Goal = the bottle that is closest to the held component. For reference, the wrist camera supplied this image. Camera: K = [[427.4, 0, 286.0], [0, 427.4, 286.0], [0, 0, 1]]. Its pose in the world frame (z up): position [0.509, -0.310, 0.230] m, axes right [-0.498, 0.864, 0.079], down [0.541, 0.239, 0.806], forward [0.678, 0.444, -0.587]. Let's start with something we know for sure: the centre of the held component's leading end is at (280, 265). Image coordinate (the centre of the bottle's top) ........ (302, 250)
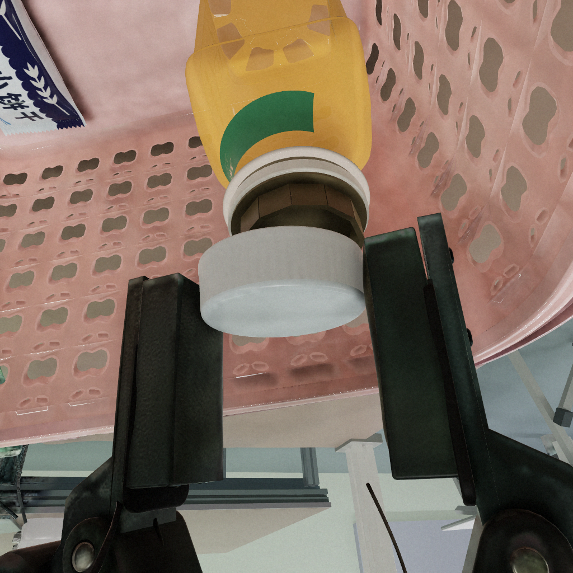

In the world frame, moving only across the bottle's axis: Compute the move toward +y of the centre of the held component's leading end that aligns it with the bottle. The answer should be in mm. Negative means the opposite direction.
8.7
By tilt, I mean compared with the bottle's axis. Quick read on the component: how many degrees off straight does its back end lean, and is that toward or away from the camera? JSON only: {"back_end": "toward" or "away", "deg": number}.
{"back_end": "away", "deg": 14}
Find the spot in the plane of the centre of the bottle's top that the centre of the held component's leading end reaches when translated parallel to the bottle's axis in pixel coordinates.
(278, 234)
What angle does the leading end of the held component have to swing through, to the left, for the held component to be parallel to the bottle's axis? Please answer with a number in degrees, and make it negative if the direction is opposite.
1
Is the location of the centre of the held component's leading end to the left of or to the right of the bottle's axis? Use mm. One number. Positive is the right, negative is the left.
-5.8
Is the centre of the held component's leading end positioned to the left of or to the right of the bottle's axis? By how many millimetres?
Left, 5.8 mm
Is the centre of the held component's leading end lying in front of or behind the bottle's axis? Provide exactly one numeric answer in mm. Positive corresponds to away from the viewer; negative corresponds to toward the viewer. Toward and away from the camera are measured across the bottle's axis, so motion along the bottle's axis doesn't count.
-6.9
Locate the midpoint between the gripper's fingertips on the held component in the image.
(282, 260)
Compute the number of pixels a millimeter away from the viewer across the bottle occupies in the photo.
2.4
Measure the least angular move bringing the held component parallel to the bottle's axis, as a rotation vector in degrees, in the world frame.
[7, -13, 0]
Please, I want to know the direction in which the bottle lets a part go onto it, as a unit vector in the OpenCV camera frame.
[-0.08, -0.81, 0.59]
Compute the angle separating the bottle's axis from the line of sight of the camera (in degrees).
50°
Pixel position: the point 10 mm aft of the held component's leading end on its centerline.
(283, 305)
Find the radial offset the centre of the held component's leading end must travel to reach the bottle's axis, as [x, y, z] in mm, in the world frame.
[2.4, 8.7, 0.0]
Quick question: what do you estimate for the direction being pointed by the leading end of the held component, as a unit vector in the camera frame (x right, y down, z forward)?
[-0.07, -0.93, 0.37]
